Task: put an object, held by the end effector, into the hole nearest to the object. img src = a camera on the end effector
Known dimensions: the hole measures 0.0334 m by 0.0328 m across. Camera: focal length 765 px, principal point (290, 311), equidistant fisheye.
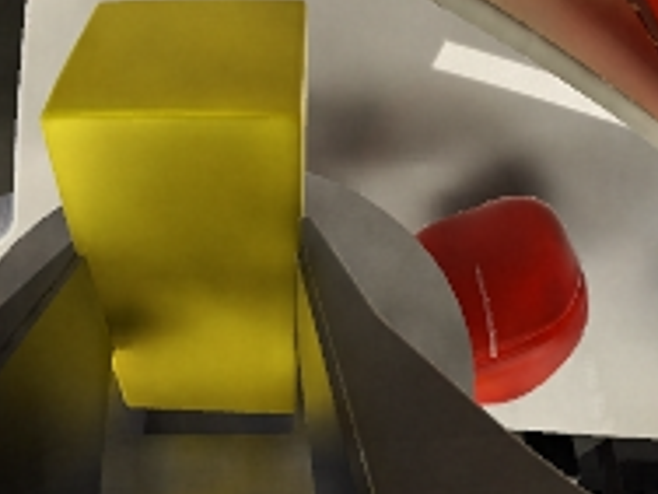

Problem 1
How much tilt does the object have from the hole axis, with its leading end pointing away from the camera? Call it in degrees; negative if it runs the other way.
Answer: -5

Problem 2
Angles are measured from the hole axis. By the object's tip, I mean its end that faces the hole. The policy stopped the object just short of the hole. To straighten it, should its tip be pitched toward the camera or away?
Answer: Its tip should be pitched away from the camera.

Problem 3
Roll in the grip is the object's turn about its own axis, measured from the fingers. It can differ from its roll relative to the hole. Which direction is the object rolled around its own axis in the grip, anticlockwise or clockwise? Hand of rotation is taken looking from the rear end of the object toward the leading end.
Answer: Clockwise

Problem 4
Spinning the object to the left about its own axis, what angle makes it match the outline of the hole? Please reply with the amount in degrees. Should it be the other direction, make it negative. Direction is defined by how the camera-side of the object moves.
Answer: -4

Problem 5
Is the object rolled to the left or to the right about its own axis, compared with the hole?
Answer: Left

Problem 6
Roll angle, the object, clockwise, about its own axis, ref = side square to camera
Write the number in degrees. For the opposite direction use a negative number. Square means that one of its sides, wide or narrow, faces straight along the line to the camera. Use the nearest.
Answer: 13

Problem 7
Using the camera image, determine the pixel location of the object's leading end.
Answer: (218, 343)

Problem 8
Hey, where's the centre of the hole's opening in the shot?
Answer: (202, 352)

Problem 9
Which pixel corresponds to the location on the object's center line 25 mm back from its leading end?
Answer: (204, 245)

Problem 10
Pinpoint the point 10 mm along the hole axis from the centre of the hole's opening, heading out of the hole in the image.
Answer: (196, 322)

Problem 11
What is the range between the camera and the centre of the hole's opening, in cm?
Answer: 13.8 cm

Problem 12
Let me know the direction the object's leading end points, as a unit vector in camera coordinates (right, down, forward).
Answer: [0.01, 0.62, 0.78]

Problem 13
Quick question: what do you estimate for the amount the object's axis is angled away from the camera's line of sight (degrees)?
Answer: 37

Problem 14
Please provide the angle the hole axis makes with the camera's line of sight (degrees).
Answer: 31

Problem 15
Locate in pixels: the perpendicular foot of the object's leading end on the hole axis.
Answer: (200, 344)

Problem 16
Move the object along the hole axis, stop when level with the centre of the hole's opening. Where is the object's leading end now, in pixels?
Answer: (219, 350)

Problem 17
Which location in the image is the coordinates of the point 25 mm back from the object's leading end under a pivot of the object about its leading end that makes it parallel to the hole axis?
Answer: (206, 256)
